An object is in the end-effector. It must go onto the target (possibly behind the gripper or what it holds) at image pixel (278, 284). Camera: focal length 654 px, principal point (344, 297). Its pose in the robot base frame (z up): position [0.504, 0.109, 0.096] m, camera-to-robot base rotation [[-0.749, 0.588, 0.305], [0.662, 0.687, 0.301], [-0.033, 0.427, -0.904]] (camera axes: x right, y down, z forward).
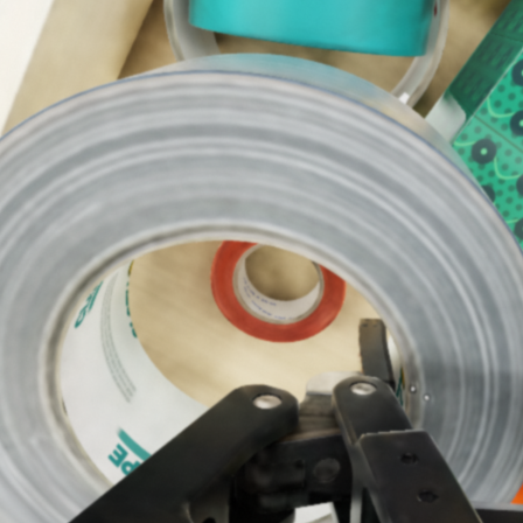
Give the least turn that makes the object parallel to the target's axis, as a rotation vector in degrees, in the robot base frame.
[0, 1, 0]
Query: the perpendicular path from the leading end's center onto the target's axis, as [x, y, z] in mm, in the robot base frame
[17.0, 13.1, 0.0]
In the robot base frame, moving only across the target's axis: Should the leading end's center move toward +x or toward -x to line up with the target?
+x
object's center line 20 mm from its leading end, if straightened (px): (250, 344)
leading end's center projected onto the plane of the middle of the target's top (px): (286, 233)
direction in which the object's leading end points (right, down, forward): [0.02, -0.41, 0.91]
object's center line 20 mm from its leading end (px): (251, 342)
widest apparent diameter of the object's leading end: 494 px
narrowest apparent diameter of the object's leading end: 441 px
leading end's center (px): (261, 309)
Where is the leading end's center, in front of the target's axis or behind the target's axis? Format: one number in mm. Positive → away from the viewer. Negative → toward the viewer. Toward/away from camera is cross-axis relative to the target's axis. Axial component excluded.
-21
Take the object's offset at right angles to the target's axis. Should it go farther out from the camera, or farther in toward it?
Farther out from the camera, 21 mm.
